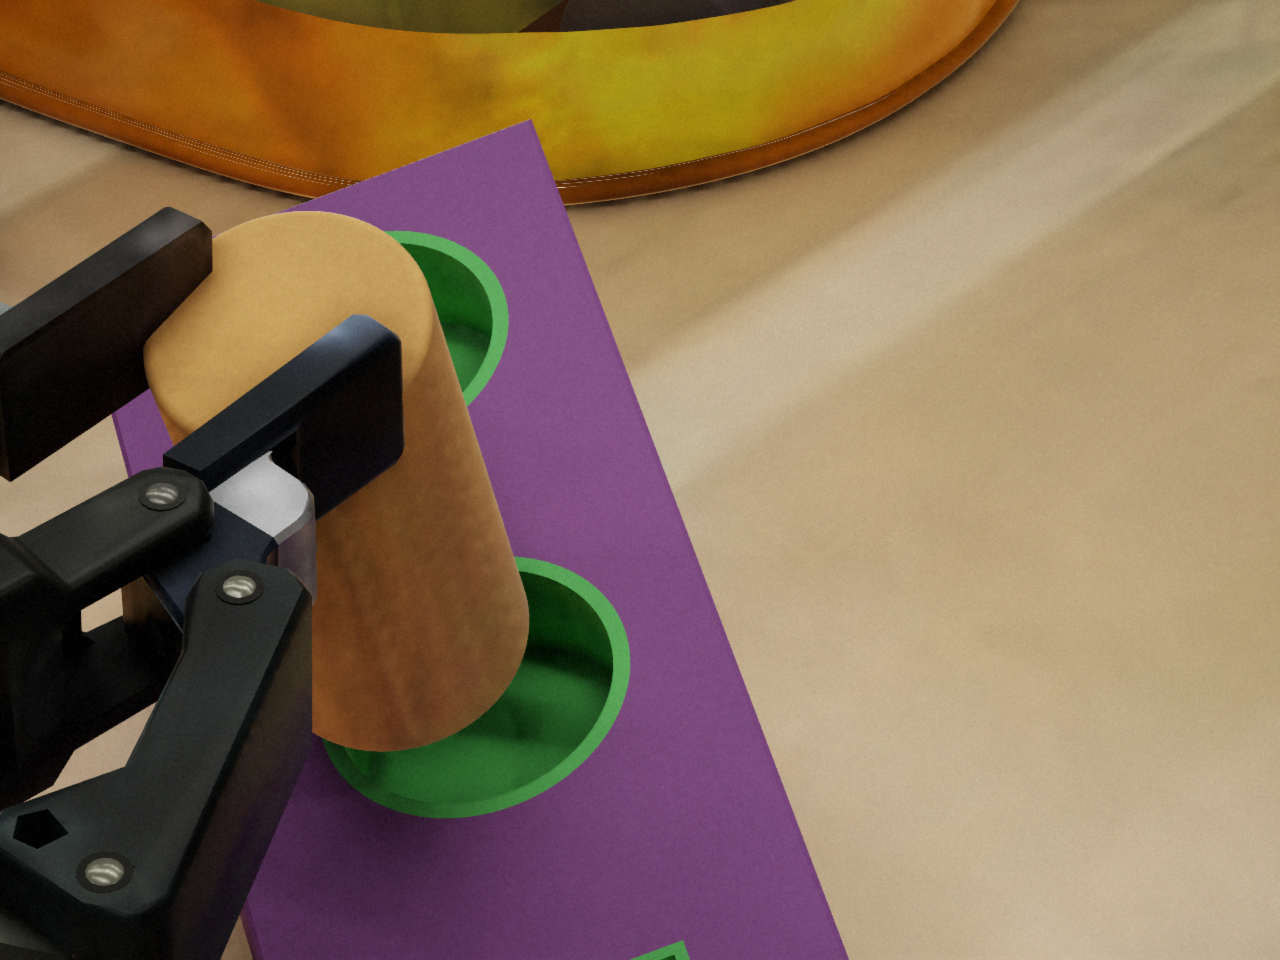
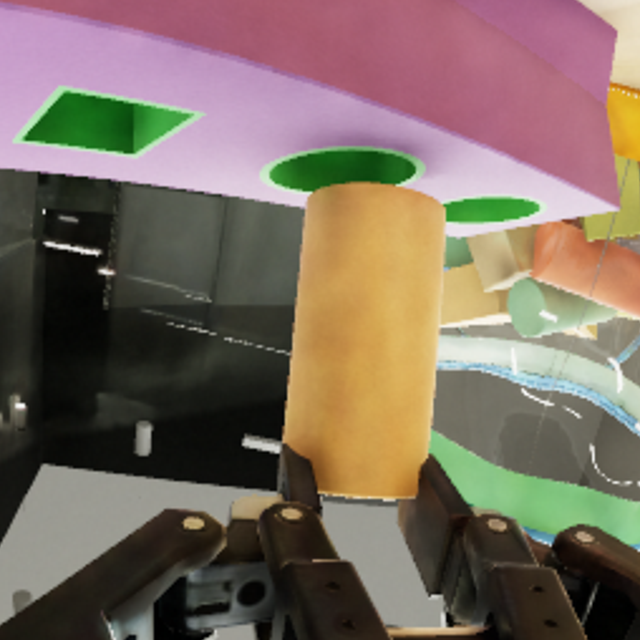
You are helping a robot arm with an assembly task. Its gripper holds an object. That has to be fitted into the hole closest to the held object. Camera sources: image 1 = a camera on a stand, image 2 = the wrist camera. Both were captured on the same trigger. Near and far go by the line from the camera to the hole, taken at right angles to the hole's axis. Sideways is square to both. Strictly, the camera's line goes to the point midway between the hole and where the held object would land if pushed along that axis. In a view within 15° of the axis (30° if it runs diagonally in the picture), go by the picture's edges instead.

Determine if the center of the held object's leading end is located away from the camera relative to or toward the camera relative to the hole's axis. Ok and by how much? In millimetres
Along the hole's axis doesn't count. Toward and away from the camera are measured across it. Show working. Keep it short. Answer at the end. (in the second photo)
The second photo: leading end at (376, 205), hole at (342, 173)
The first photo: leading end at (398, 636), hole at (473, 684)
Let g be the gap along the axis, d the offset away from the second photo's camera, and s the offset to the right in the second photo
s ≈ 8.6 mm
In the second photo it looks 8.9 mm out along the axis: 0.96 g + 0.29 d - 0.01 s = 8.9
In the first photo it looks -7.0 mm across the axis (right is positive): 0.74 d - 0.68 s = -7.0
Solving: g = 9.8 mm, d = -1.6 mm
=> toward, 1.6 mm
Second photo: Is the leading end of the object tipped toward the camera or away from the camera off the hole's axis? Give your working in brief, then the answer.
If it were straight, the object would be seen about 76° from end-on
It's seen about 73° from end-on
Its tail end leans 76 - 73 = 3° toward the camera, so its leading end points away from the camera
=> away
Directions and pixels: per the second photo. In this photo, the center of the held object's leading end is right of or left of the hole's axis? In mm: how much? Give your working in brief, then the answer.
Leading end at (376, 205), hole at (342, 173)
Gap along the axis ≈ 9.8 mm
Pushed straight in, it lands at (373, 170)
Its miss has a component of 31.3 px right
Scale that way ≈ 3.64 px/mm
Offset = 31.3 / 3.64 = 8.6 mm
=> right, 8.6 mm
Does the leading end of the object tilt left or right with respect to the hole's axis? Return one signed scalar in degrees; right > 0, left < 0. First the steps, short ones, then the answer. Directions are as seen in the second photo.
Leading end at (376, 205)
50 mm back along its center line: (362, 390)
If it were straight, that would be at (384, 391)
The difference has a component of 22.3 px left
At about 3.8 px/mm, that's 22.3 / 3.8 = 5.9 mm
Its tail end leans asin(5.9 / 50) = 7° that way, so its leading end points right
=> 7
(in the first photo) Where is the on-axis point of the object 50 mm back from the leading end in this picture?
(324, 438)
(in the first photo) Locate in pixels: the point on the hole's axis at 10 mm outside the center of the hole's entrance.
(455, 642)
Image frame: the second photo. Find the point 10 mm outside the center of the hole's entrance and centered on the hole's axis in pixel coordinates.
(344, 208)
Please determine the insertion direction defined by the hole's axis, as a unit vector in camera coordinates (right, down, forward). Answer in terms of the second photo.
[-0.03, -1.00, 0.00]
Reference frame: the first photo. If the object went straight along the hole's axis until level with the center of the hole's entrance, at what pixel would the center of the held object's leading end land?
(416, 678)
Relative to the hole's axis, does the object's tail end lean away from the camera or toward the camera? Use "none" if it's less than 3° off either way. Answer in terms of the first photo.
toward
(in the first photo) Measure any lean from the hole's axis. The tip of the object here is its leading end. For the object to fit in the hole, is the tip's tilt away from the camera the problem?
Yes
